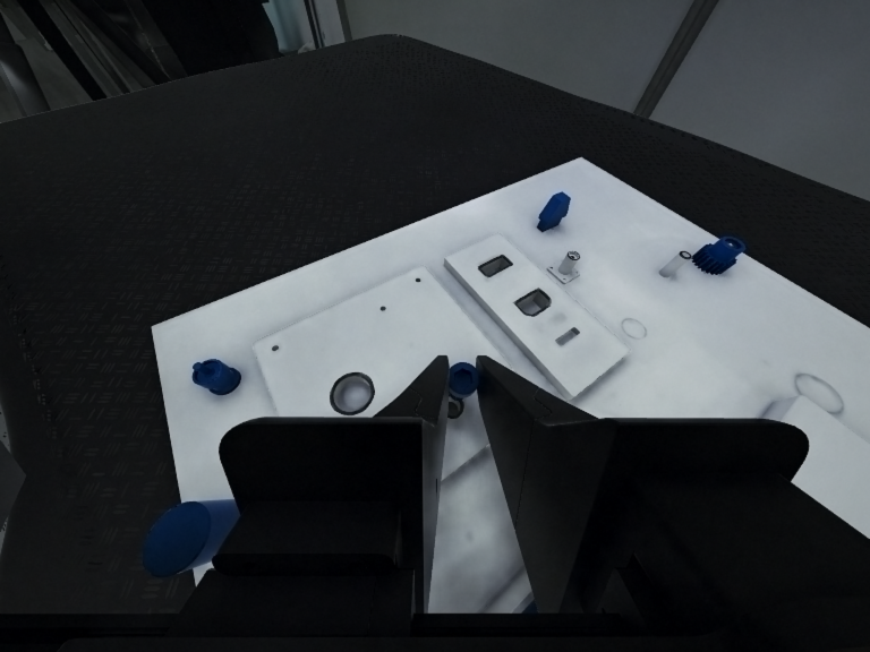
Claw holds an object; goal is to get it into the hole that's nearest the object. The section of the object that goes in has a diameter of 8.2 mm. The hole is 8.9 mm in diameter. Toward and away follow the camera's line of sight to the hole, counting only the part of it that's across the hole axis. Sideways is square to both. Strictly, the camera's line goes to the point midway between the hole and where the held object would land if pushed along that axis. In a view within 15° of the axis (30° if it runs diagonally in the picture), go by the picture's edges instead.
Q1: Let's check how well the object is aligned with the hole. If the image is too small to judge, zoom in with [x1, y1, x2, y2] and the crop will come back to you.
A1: [410, 330, 530, 450]
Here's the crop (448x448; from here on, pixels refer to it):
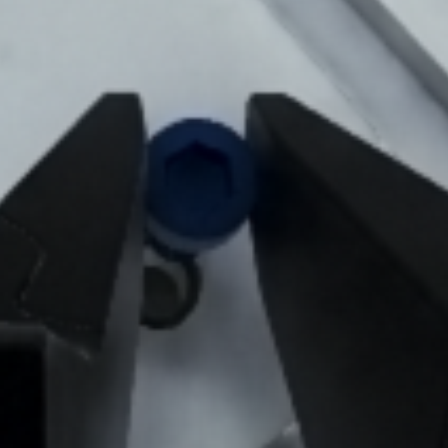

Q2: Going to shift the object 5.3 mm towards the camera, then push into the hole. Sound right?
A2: No. Tilt the object's tail end 6° away from the camera, pivoting on its bottom. Then make that move, and slide it straight in.

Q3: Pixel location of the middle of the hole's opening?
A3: (154, 279)

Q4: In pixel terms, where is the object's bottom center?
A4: (176, 229)

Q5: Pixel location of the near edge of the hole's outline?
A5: (142, 312)

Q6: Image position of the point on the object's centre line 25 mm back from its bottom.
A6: (196, 182)

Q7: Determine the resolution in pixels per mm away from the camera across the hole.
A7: 7.6

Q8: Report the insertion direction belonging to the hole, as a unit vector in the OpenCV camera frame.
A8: [-0.04, 0.52, 0.85]

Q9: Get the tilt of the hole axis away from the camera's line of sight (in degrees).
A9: 16°

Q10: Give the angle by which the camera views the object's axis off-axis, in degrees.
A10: 12°

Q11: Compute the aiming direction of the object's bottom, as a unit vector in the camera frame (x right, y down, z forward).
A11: [-0.01, 0.42, 0.91]

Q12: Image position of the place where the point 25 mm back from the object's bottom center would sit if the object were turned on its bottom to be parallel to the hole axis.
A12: (203, 158)

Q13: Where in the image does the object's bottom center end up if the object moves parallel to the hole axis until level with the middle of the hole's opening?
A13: (171, 244)
